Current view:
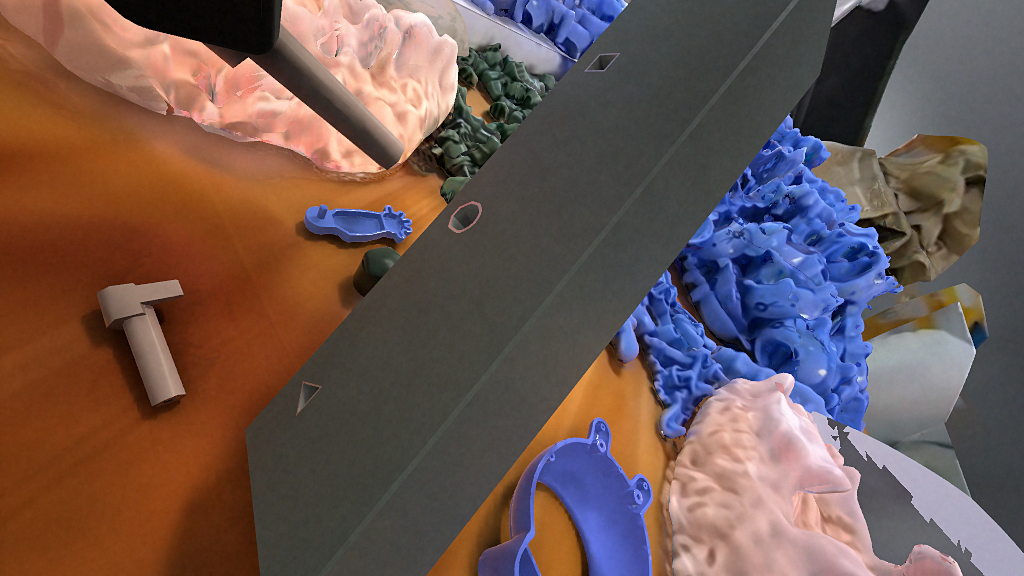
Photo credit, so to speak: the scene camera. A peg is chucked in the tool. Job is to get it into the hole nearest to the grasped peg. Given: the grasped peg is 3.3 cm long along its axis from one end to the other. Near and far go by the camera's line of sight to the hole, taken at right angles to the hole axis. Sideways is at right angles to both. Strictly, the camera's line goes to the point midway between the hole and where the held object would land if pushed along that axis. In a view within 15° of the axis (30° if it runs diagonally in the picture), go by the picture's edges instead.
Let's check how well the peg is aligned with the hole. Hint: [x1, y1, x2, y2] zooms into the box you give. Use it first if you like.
[180, 0, 530, 350]
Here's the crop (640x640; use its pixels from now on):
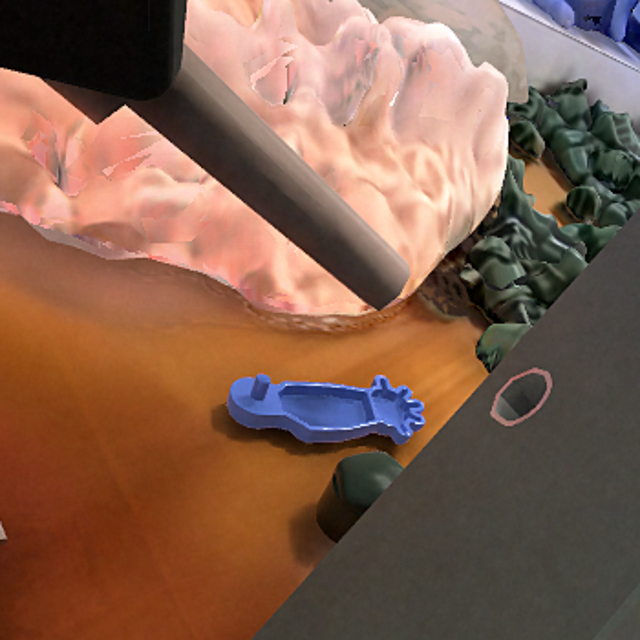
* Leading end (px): [387, 286]
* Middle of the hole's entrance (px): [520, 396]
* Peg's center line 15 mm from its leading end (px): [253, 164]
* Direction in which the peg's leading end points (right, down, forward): [0.47, 0.37, 0.80]
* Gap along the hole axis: 20.9 mm
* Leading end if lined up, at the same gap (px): [407, 266]
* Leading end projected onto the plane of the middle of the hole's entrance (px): [504, 411]
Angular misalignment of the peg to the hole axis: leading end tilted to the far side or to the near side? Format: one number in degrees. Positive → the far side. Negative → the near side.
6
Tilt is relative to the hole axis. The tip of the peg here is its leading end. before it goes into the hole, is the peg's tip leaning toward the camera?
no
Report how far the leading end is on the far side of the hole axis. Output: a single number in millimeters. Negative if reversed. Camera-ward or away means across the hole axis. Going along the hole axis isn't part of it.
-0.2
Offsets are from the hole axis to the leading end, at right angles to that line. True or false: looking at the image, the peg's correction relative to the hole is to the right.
True
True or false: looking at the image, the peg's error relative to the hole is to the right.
False
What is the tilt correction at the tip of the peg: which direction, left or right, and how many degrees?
Left, 5°
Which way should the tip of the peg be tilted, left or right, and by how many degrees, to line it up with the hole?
Left, 5 degrees
